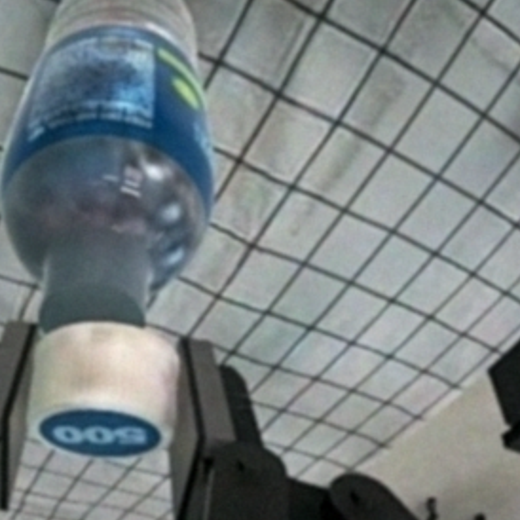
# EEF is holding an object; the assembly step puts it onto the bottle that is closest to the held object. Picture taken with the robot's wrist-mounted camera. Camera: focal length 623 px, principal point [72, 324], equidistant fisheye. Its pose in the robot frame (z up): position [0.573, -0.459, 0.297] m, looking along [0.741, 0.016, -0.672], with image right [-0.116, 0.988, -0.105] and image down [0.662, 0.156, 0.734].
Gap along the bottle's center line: 0.0133 m
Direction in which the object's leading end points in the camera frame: [0.10, -0.84, 0.54]
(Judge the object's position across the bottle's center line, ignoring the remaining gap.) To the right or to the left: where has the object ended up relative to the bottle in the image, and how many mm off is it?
To the right, 4.1 mm
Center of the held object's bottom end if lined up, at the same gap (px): [86, 367]
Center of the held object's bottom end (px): [106, 361]
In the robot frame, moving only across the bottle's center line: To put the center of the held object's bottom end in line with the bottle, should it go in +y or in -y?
-y
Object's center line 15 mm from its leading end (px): [100, 426]
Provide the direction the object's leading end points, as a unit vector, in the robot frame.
[-0.17, -0.02, -0.99]
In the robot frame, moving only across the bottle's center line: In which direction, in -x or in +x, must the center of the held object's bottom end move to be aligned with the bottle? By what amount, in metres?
+x, 0.0028 m
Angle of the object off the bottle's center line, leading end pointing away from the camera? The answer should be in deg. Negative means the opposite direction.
-10
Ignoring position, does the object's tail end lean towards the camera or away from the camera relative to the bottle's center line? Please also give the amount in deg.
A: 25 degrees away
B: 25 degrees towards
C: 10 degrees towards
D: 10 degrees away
D
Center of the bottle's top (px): [91, 322]
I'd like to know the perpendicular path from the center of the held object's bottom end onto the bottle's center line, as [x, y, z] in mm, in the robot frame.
[2.8, -3.9, 0.0]
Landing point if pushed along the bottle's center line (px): [110, 317]
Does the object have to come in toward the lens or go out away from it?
out
